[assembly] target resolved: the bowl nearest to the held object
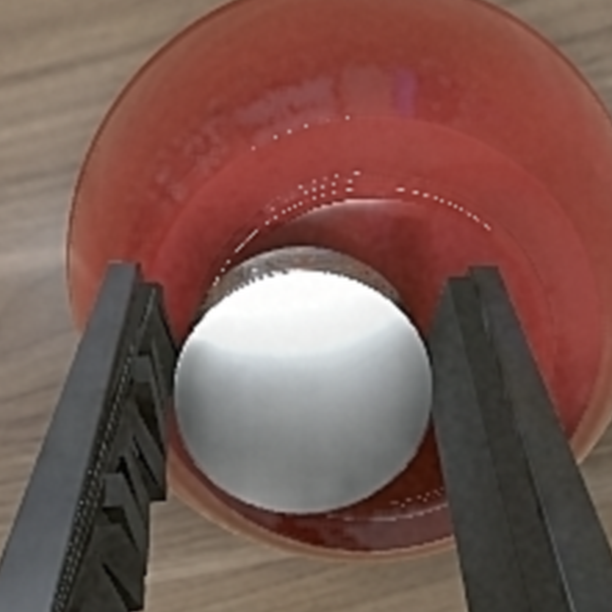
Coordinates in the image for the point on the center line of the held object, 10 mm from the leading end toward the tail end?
(304, 389)
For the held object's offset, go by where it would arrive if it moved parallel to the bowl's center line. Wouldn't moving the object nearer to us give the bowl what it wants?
No
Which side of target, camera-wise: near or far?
Near.
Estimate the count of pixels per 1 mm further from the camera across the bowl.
5.1
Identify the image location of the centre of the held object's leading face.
(302, 362)
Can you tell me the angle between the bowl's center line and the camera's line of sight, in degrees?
23°
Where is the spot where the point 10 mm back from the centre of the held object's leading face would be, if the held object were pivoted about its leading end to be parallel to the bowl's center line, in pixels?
(299, 389)
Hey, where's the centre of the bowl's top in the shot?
(370, 356)
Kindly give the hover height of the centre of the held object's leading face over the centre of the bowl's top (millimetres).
11.4 mm
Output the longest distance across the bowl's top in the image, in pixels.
326 px
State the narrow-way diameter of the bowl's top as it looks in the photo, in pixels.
305 px
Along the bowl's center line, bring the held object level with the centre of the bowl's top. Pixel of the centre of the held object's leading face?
(304, 337)
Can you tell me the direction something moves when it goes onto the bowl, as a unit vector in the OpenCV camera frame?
[0.01, -0.20, 0.98]
